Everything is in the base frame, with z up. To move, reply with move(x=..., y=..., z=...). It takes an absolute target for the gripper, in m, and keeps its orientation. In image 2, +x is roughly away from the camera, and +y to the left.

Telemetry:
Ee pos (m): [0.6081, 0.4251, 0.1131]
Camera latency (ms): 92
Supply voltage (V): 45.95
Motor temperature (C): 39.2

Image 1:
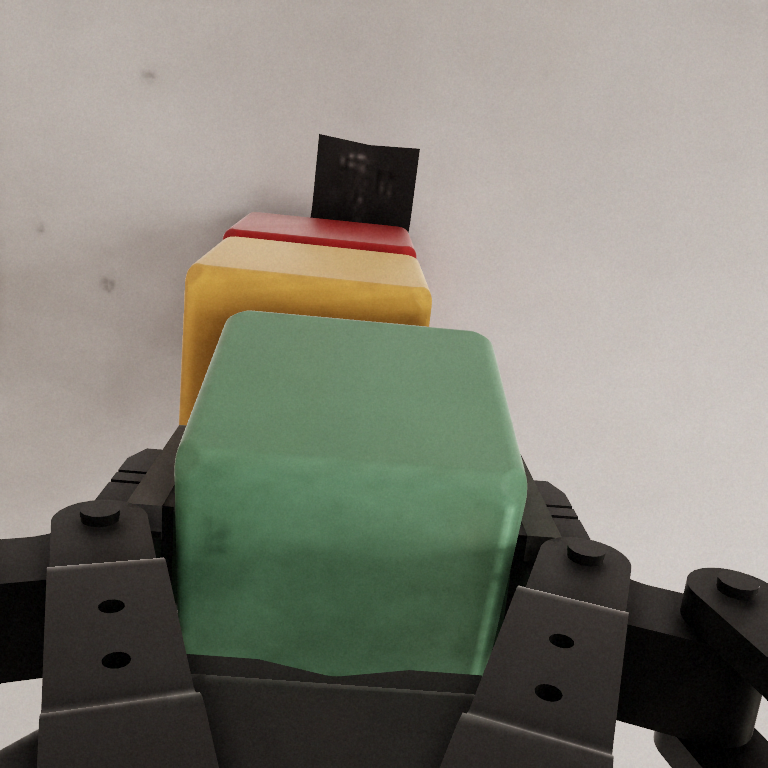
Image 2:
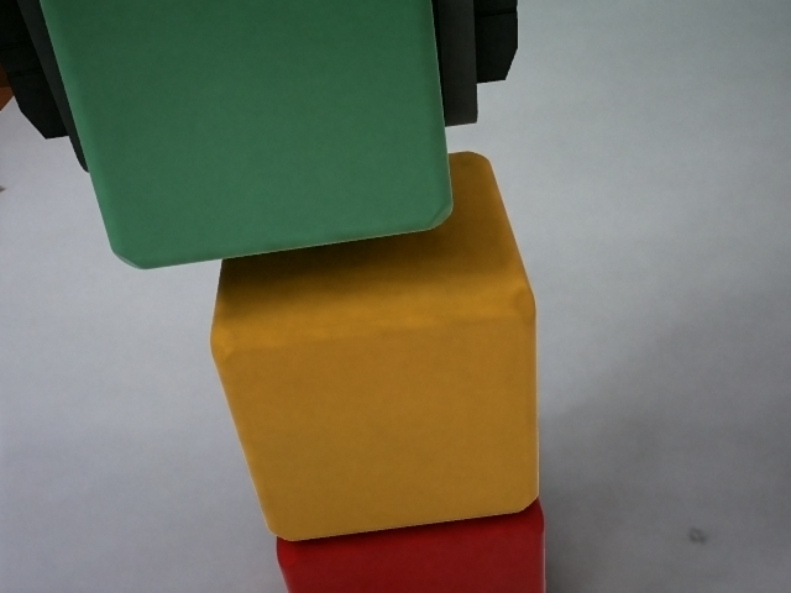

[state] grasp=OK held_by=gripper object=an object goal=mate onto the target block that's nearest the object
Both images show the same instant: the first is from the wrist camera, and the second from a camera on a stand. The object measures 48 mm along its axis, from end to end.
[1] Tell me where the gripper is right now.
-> [0.6081, 0.4251, 0.1131]
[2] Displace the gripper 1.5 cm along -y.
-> move(x=0.6081, y=0.4101, z=0.1131)
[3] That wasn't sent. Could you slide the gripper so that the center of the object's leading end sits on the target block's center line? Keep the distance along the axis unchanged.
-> move(x=0.6045, y=0.4145, z=0.1131)
